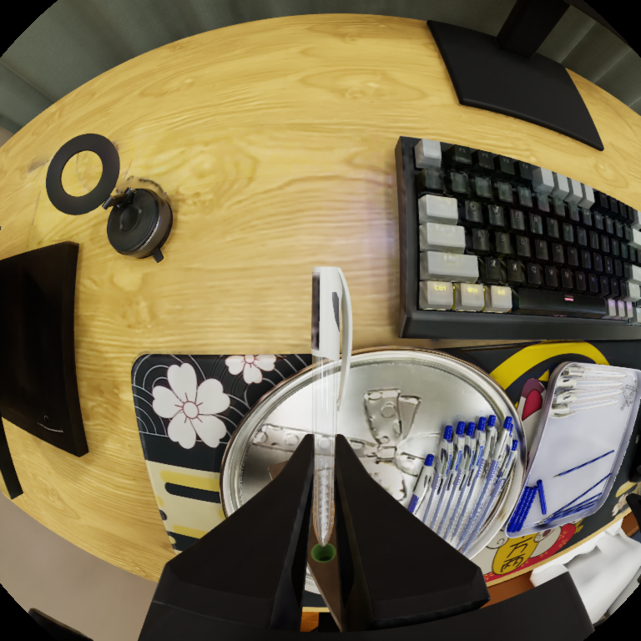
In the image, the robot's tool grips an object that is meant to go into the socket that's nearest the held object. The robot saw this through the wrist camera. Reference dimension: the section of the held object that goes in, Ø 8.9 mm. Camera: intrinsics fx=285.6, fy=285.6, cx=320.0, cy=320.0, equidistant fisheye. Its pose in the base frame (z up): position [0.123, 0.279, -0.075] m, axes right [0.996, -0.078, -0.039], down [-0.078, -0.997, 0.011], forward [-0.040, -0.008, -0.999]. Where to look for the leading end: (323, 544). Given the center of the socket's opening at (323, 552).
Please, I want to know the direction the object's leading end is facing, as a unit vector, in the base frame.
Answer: [-0.09, -0.98, -0.17]
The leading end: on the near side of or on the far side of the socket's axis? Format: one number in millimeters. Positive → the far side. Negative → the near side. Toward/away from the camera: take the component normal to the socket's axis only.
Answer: 4.7
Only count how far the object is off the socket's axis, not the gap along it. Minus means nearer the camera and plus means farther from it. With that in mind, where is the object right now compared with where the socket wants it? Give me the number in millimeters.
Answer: +4.7 mm
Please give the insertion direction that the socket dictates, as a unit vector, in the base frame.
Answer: [0.00, -0.95, -0.32]
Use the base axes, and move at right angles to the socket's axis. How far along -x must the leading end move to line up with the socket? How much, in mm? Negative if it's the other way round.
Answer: -0.2
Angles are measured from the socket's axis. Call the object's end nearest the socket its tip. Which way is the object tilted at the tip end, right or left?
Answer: Left
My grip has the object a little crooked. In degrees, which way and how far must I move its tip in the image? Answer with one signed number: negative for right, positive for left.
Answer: -6.4°
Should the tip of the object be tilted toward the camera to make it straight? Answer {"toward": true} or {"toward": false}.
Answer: {"toward": false}
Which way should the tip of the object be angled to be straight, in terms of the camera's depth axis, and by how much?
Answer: Away from the camera, 7.7°
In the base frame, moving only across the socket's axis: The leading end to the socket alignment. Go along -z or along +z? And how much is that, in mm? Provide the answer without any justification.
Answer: +z, 4.5 mm
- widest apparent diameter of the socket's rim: 21 px
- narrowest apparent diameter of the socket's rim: 17 px
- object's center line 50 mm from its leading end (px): (324, 474)
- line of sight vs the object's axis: 34.7°
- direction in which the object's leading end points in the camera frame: [0.00, 0.98, 0.18]
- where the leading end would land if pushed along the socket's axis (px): (323, 544)
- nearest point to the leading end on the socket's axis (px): (323, 552)
